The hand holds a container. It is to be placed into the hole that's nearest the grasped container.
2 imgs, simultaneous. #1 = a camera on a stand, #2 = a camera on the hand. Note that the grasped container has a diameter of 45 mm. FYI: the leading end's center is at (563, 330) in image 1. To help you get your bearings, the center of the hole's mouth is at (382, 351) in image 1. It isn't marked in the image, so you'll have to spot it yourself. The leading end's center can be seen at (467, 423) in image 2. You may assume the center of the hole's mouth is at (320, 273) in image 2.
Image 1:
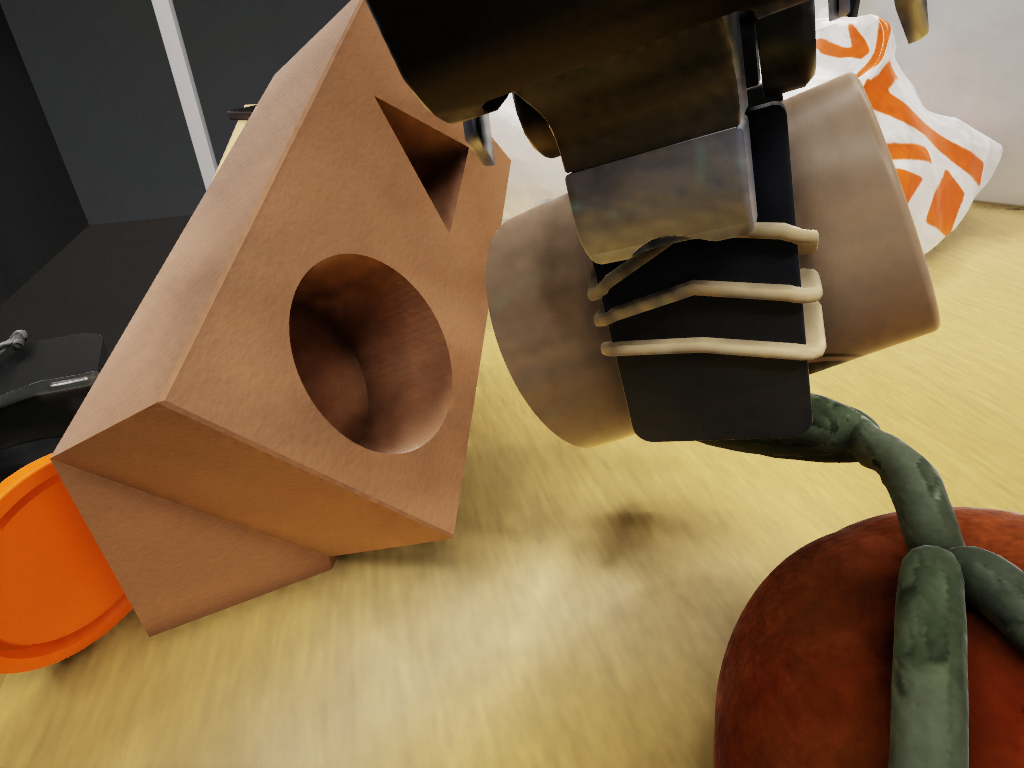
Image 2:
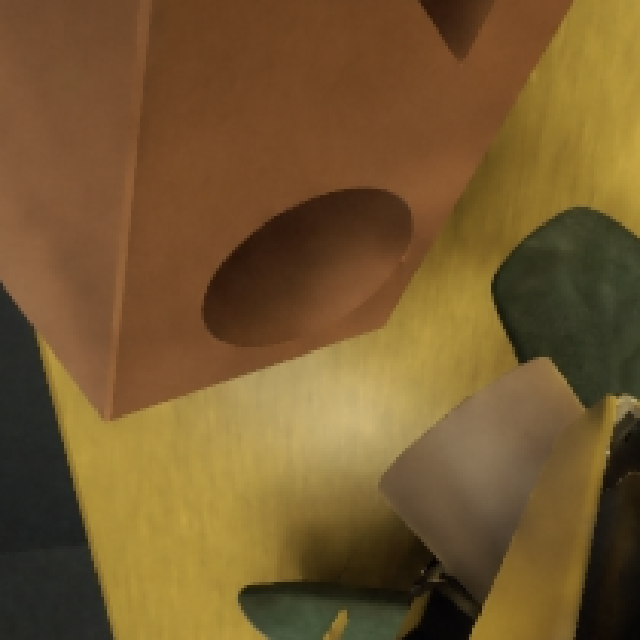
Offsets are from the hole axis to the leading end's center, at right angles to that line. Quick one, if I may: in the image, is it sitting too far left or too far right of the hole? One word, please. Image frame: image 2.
right
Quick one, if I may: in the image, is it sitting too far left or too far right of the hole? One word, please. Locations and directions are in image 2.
right
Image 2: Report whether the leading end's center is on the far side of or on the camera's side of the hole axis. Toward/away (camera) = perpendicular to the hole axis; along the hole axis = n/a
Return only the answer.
Far side
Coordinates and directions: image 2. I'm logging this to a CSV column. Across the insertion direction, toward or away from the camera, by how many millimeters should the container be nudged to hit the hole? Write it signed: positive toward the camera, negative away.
9
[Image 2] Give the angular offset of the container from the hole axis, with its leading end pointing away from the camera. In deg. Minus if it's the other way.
1
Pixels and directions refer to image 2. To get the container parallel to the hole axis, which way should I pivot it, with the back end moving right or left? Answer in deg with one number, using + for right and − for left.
1
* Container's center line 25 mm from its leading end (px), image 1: (691, 281)
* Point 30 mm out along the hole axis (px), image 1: (486, 307)
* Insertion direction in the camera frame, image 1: [-0.80, 0.26, 0.54]
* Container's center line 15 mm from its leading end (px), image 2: (511, 478)
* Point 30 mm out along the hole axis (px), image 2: (410, 384)
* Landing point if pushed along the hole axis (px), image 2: (349, 279)
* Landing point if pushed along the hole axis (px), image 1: (407, 387)
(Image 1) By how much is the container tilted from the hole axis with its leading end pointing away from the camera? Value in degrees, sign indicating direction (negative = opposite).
1
